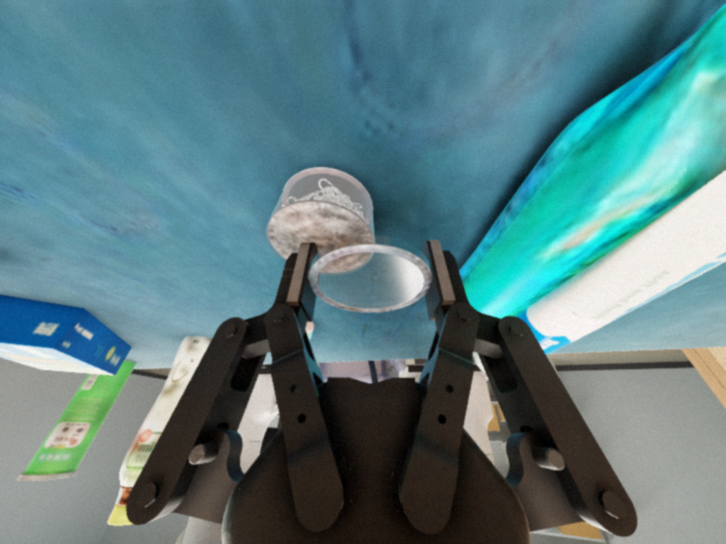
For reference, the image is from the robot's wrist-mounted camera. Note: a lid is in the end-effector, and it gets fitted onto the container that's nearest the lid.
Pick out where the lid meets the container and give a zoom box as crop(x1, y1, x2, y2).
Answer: crop(190, 30, 570, 410)
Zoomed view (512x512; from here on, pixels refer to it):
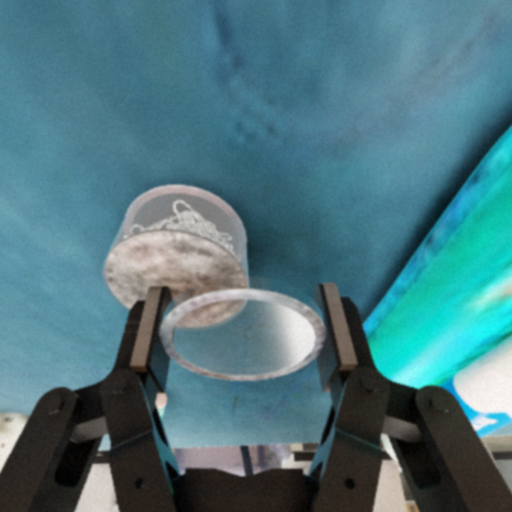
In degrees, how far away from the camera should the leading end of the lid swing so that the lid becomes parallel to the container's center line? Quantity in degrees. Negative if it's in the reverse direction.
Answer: -1
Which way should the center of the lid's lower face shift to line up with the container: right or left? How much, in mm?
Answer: Left, 27 mm
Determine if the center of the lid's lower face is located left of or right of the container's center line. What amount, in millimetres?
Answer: Right, 27 mm
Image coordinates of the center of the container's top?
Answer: (178, 288)
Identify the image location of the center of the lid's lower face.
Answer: (242, 332)
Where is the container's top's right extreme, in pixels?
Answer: (249, 295)
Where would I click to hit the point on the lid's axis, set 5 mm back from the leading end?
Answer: (242, 343)
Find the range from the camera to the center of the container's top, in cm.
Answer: 12.8 cm
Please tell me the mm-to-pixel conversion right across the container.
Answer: 2.5
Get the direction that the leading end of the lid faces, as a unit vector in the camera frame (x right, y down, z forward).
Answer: [0.02, -0.82, 0.58]
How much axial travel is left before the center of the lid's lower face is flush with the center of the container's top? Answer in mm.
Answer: 18 mm
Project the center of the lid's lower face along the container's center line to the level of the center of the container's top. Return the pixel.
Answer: (242, 295)
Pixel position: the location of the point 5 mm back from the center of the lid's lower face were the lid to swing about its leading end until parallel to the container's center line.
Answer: (242, 343)
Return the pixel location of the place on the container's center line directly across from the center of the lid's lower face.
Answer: (171, 325)
